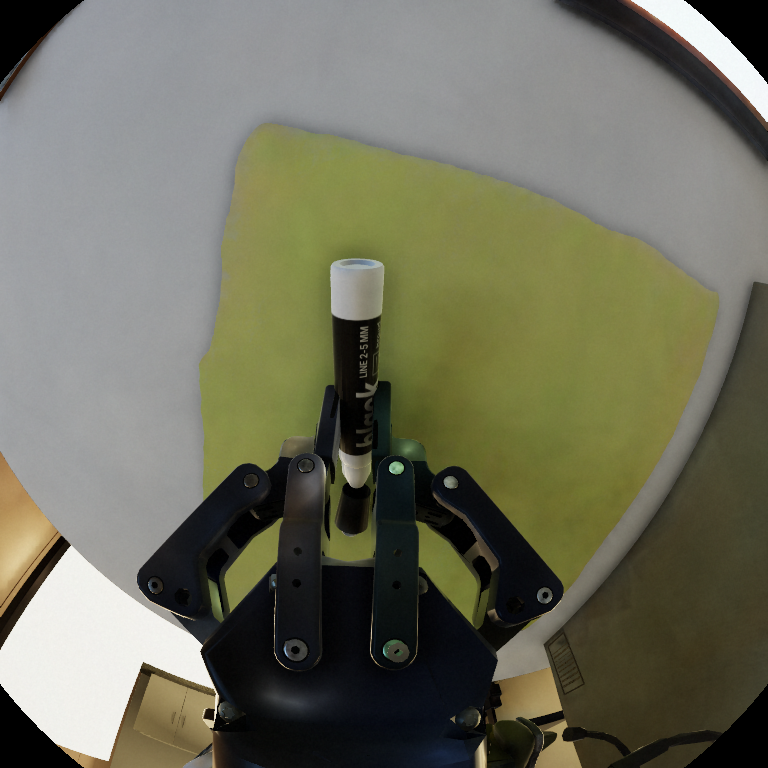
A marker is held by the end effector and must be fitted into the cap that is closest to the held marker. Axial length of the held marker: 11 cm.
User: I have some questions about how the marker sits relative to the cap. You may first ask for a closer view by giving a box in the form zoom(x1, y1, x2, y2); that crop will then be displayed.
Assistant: zoom(260, 400, 410, 550)
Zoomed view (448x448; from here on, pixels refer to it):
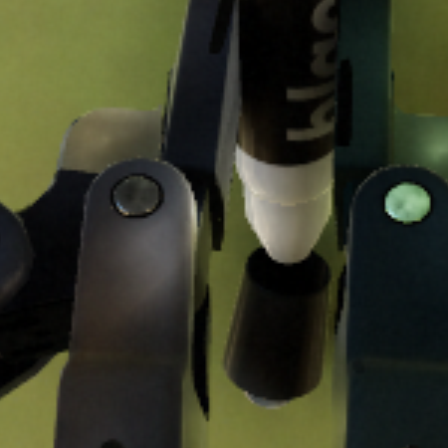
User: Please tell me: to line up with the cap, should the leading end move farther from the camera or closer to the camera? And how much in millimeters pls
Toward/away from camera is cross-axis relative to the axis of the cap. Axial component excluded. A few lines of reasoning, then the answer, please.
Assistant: Leading end at (288, 245), cap at (288, 270)
Gap along the axis ≈ 3.0 mm
Pushed straight in, it lands at (286, 259)
Its miss has a component of 10.5 px farther from the camera
Scale that way ≈ 3.43 px/mm
Offset = 10.5 / 3.43 = 3.1 mm
Final answer: closer, 3.1 mm
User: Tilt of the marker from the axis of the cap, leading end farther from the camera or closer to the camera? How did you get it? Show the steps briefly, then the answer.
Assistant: If it were straight, the marker would be seen about 54° from end-on
It's seen about 40° from end-on
Its back end leans 54 - 40 = 14° closer to the camera, so its leading end points farther from the camera
Final answer: farther
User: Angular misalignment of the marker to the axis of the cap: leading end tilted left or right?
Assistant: right
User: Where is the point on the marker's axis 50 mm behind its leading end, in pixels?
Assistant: (287, 16)
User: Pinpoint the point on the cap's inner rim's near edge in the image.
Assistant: (284, 296)
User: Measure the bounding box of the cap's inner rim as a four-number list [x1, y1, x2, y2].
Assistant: [246, 244, 330, 297]
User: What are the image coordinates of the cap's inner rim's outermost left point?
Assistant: (246, 262)
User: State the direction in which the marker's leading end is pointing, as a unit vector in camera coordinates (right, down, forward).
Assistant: [-0.05, 0.84, 0.54]
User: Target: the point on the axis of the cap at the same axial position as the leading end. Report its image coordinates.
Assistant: (290, 256)
